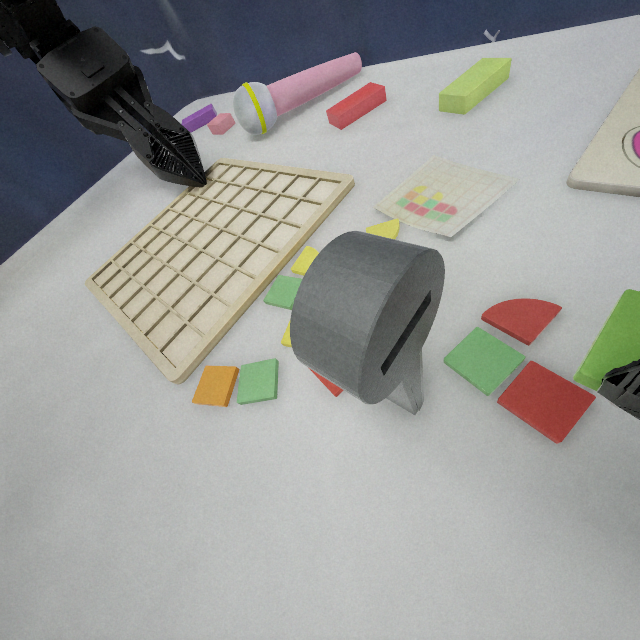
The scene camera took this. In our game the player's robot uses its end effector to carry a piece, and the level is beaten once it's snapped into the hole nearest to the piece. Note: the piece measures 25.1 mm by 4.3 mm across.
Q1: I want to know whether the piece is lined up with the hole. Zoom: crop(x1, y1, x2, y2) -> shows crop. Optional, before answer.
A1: crop(280, 60, 640, 420)
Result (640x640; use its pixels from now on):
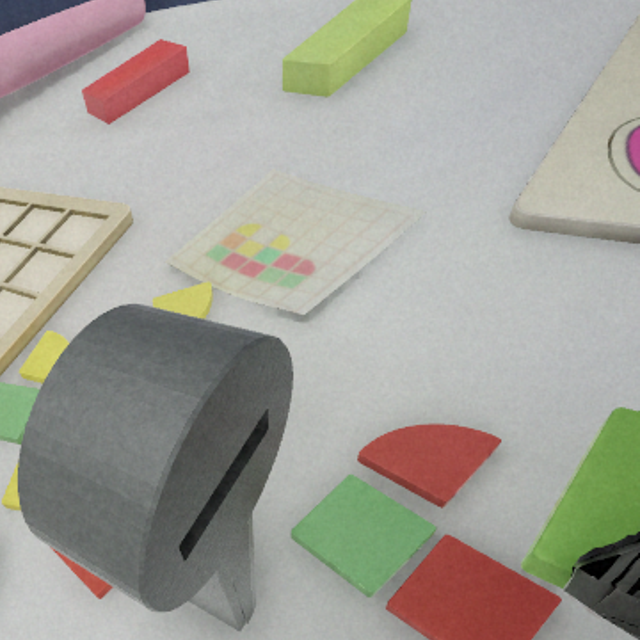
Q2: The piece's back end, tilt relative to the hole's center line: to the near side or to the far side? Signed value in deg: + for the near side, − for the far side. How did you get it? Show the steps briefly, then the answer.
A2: If it were straight, the piece would be seen about 98° from end-on
It's seen about 94° from end-on
Its back end leans 98 - 94 = 4° to the near side, so its leading end points to the far side
So: +4
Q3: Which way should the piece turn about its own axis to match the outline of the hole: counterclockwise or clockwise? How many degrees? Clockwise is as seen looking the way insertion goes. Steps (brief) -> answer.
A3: Across its leading end, its midline runs from [523, 561] to [608, 414]
Matched to the hole, that would run from [521, 564] to [611, 411]
So it's rolled about 3° clockwise
So: 3° counterclockwise
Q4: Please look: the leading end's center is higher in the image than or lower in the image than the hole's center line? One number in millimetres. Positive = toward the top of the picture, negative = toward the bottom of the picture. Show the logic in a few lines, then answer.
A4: Leading end at [568, 484], hole at [226, 483]
Gap along the axis ≈ 36.1 mm
Pushed straight in, it lands at [279, 396]
Its miss has a component of 100.1 px toward the top of the picture
Scale that way ≈ 6.45 px/mm
Offset = 100.1 / 6.45 = 15.5 mm
So: +15.5
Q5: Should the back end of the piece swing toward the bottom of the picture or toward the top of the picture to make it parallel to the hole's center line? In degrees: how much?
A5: 4° up
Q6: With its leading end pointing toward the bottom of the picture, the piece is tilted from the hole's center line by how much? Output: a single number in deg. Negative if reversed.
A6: -4
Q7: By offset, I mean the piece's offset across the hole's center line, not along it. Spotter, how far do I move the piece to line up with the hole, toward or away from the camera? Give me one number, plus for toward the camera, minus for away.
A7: +7.9 mm
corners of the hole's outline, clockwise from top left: [267, 407], [268, 429], [184, 562], [178, 546]
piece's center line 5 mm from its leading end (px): [622, 504]
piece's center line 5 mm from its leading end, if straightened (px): [623, 501]
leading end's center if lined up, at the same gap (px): [516, 607]
